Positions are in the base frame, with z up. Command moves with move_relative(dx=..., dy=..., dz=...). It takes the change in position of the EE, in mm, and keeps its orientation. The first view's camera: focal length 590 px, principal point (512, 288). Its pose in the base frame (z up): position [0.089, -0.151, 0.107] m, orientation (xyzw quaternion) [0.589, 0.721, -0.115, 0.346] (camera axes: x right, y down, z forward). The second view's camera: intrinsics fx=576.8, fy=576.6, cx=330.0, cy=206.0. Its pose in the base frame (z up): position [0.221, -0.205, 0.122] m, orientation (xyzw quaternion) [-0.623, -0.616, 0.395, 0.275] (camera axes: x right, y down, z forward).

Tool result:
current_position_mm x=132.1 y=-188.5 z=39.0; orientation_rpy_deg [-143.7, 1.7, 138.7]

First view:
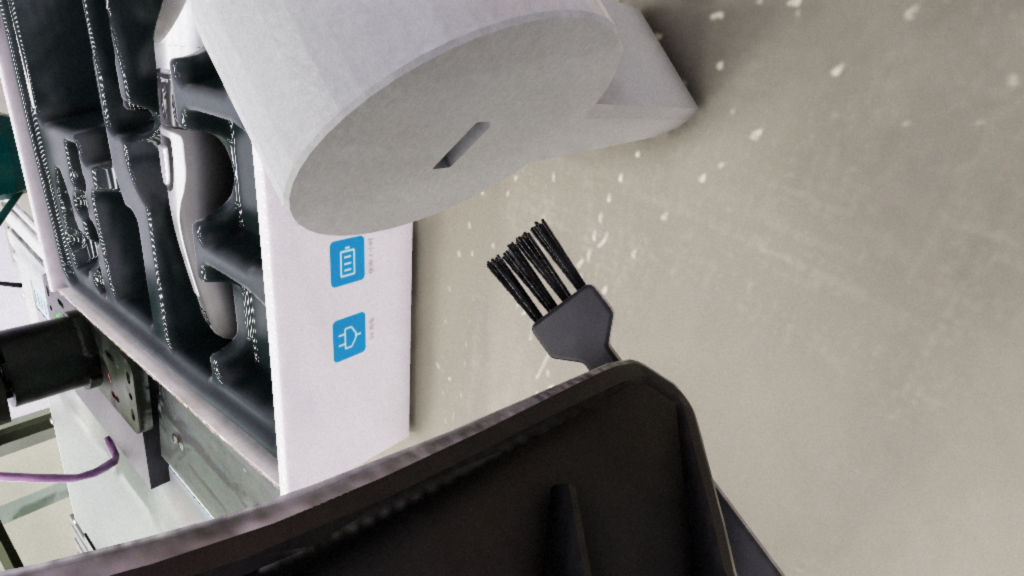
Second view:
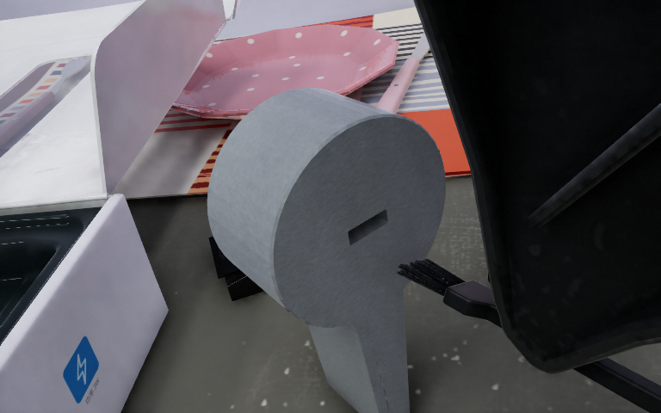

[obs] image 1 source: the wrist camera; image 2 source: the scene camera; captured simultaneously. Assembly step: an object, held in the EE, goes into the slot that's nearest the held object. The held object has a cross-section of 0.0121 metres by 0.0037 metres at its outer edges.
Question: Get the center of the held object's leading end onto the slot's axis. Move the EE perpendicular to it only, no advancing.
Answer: move_relative(dx=-1.2, dy=1.3, dz=2.0)
